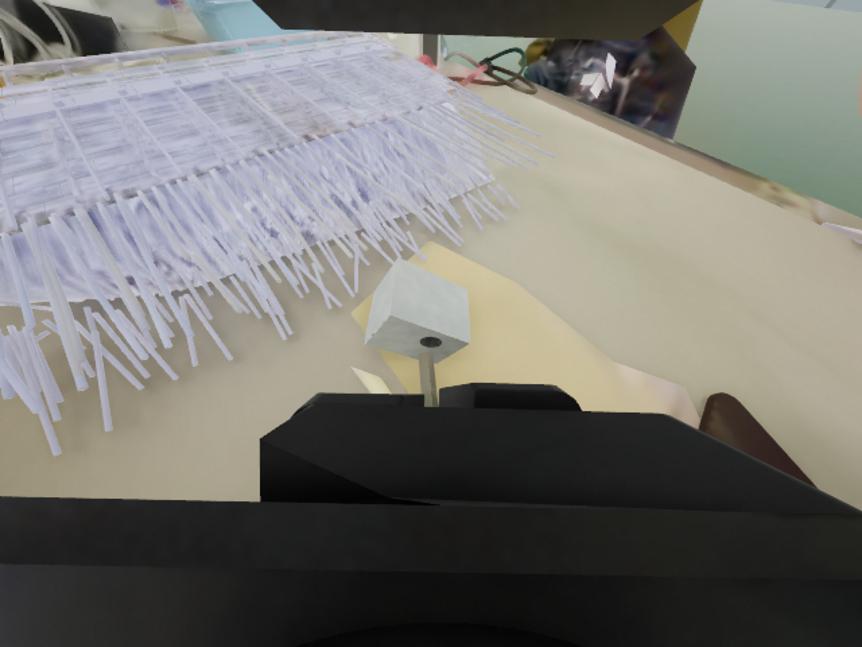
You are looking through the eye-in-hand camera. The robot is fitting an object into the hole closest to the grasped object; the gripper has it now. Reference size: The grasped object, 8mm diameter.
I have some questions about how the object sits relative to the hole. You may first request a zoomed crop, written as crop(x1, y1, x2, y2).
crop(370, 300, 510, 440)
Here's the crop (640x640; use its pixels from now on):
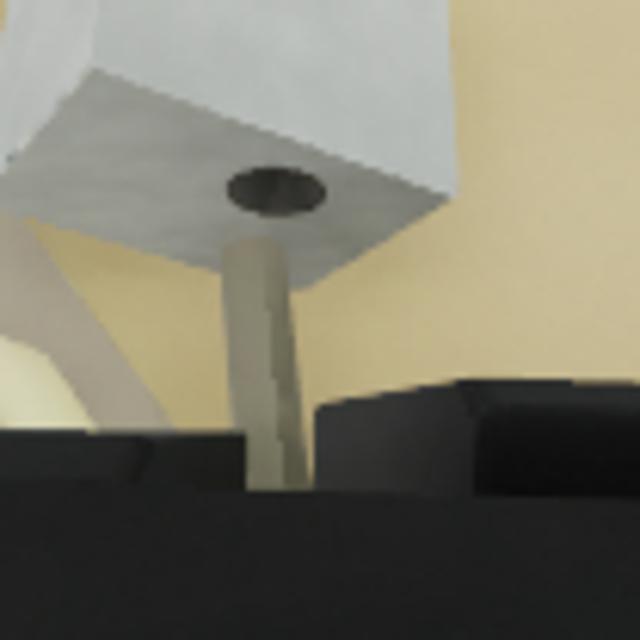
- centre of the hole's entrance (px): (276, 192)
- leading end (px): (252, 250)
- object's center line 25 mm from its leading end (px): (271, 463)
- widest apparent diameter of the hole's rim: 88 px
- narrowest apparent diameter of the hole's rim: 43 px
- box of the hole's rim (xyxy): [232, 170, 320, 213]
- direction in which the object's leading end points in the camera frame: [-0.09, -0.84, 0.54]
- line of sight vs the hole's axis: 61 degrees
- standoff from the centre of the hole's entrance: 6.3 mm
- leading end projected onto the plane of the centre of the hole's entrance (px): (254, 203)
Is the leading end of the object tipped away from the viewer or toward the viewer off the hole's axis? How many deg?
0 degrees
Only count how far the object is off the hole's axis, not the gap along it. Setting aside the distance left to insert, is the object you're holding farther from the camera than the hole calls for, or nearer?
Farther
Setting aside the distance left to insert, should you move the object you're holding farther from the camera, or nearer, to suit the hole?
Nearer
